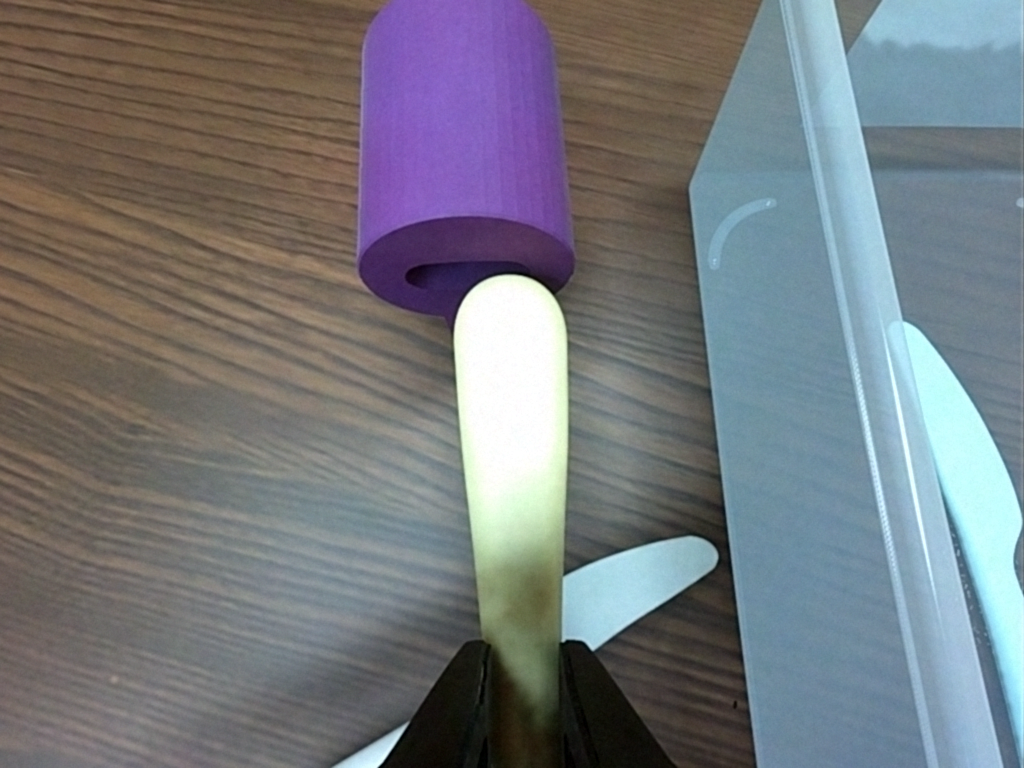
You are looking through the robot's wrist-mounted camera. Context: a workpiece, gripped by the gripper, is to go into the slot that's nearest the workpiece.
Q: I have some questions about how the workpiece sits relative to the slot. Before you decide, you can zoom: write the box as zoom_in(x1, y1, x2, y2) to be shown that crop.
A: zoom_in(290, 90, 830, 630)
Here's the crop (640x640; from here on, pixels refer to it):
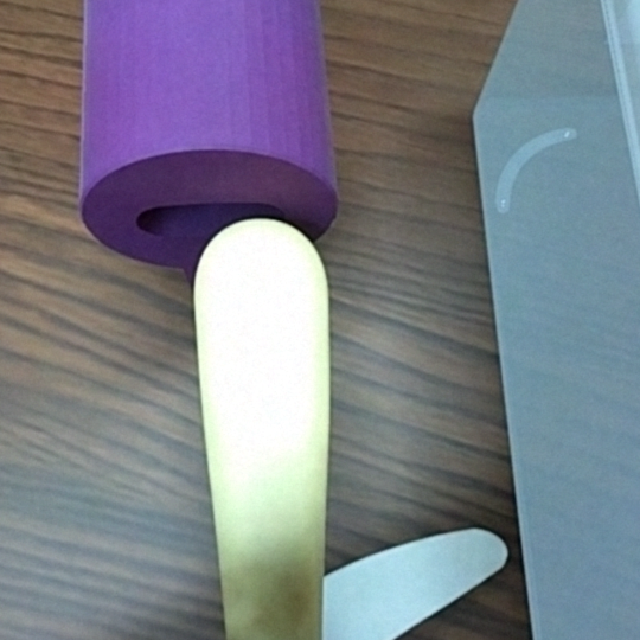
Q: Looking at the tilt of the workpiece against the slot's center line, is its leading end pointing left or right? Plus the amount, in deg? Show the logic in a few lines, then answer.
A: Leading end at (257, 222)
50 mm back along its center line: (271, 517)
If it were straight, that would be at (274, 517)
The difference has a component of 2.9 px left
At about 6.53 px/mm, that's 2.9 / 6.53 = 0.4 mm
Its back end leans asin(0.4 / 50) = 0° that way
Answer: 0°
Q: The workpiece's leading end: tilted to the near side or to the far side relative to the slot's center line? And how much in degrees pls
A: 1° to the far side
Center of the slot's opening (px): (211, 220)
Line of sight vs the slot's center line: 63°
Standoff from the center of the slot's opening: 2.5 mm
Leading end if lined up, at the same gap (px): (211, 232)
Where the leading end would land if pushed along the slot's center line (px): (257, 209)
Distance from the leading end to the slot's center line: 9.0 mm
